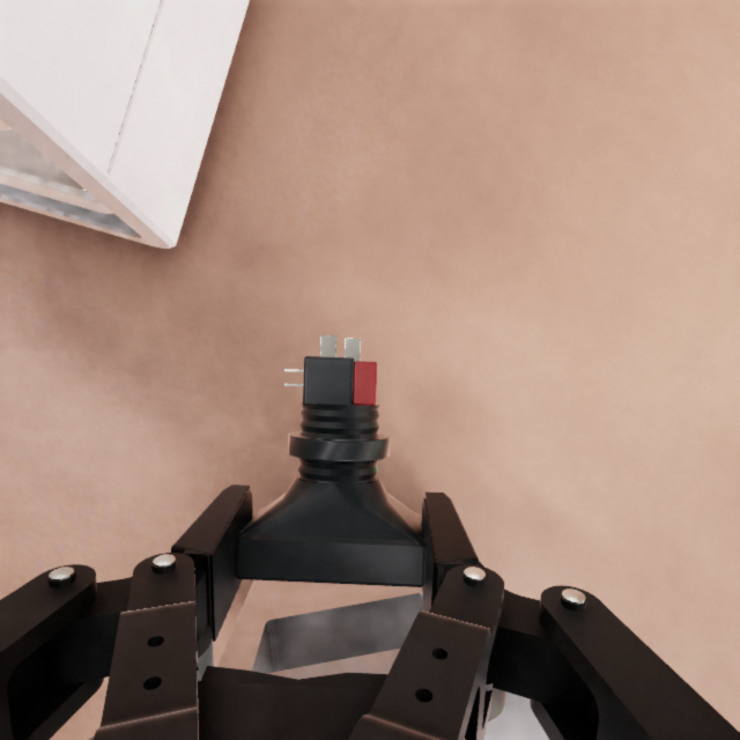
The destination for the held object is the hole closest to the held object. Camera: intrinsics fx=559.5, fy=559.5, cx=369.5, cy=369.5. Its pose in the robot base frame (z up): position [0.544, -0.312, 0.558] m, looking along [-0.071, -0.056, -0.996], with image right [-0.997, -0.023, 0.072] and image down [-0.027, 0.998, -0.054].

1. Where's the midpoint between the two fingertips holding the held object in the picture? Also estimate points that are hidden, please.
(337,519)

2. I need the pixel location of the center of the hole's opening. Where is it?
(349,628)

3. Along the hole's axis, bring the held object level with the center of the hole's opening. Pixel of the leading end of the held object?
(344,629)

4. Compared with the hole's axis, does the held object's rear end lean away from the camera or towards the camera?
towards

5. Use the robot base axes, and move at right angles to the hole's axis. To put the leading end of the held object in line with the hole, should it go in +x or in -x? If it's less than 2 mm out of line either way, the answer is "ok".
ok

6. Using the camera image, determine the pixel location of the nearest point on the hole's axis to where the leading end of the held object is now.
(340,561)

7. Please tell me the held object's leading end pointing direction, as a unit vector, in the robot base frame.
[0.01, 1.00, -0.04]

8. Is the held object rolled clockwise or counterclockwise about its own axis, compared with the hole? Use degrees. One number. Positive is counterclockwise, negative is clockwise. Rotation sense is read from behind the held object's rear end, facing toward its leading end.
-6

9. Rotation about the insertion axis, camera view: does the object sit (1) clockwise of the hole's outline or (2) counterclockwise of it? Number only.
1

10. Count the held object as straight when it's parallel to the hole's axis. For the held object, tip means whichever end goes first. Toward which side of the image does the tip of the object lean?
Left

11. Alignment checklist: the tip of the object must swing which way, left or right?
right

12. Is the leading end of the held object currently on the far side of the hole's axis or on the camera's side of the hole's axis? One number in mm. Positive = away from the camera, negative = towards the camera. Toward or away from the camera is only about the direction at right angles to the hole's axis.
0.5

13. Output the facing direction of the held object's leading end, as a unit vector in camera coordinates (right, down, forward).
[-0.03, 1.00, -0.01]

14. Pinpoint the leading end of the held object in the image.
(334,562)

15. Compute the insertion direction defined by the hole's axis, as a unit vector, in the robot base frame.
[-0.17, 0.98, 0.00]

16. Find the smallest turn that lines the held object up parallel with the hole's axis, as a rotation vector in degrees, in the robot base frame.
[2, 0, 10]

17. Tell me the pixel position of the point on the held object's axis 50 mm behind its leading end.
(340,387)

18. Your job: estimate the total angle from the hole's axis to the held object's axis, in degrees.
11°
